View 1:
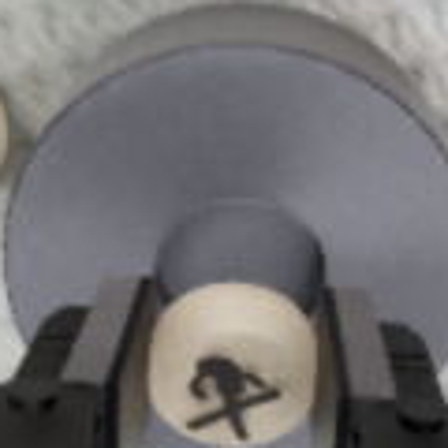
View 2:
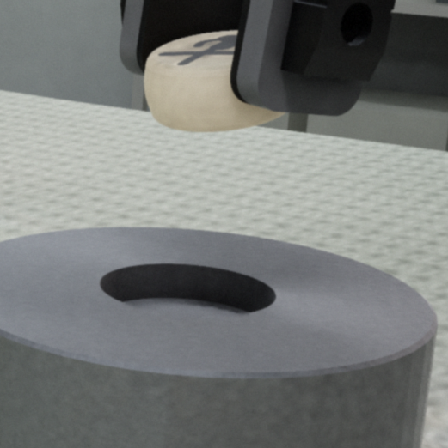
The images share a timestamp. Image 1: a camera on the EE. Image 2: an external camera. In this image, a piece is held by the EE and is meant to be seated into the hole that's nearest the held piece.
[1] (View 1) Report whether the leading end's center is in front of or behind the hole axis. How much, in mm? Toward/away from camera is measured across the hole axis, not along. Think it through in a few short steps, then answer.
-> View 1: leading end at [234, 340], hole at [240, 275]
View 2: leading end at [223, 111], hole at [187, 288]
Let g be the gap along the axis, d the offset away from view 1's camera, and s the offset to the right in view 1
s ≈ -0.1 mm
In view 1 it looks 9.7 mm out along the axis: 0.45 g + 0.89 d = 9.7
In view 2 it looks 29.9 mm out along the axis: 0.96 g - 0.18 d - 0.23 s = 29.9
Solving: g = 30.3 mm, d = -4.4 mm
So: 4.4 mm in front
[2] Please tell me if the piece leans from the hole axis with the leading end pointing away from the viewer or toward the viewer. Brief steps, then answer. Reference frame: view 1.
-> If it were straight, the piece would be seen about 30° from end-on
It's seen about 43° from end-on
Its tail end leans 43 - 30 = 13° away from the viewer, so its leading end points toward the viewer
So: Toward
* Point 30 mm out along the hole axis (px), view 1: [233, 366]
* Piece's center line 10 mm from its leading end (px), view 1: [231, 389]
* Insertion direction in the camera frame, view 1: [0.00, -0.41, 0.91]
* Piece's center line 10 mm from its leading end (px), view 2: [218, 52]
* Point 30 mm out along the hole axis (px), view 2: [201, 114]
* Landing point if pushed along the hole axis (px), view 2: [208, 285]
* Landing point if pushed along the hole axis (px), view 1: [241, 251]
